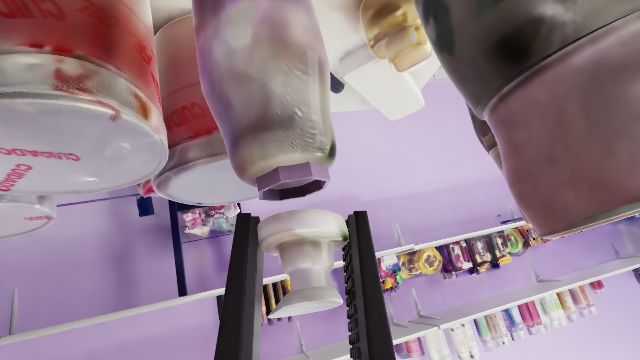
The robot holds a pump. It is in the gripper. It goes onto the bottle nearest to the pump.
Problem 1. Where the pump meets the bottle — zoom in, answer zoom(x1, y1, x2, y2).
zoom(190, 120, 430, 360)
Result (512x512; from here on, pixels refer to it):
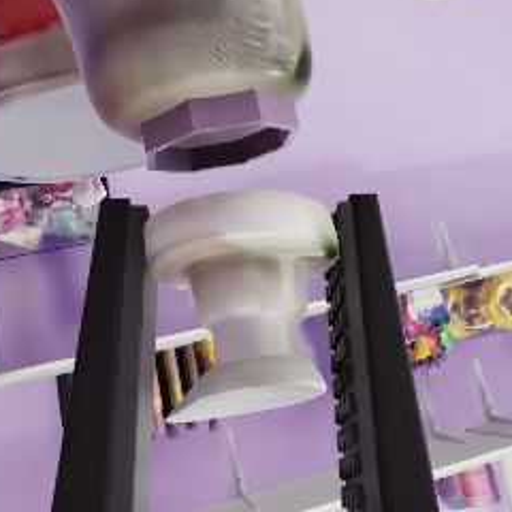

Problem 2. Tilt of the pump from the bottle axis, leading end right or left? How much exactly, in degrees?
8 degrees right

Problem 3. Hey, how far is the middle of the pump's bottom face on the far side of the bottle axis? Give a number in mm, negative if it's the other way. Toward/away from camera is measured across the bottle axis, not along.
6.1

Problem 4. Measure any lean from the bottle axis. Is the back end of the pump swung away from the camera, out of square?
No
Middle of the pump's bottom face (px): (238, 223)
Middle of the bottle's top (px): (221, 150)
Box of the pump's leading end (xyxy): [144, 187, 330, 252]
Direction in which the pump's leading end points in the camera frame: [-0.09, -0.89, 0.45]
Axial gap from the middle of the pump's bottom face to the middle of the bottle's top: 11.3 mm
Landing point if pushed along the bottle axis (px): (224, 159)
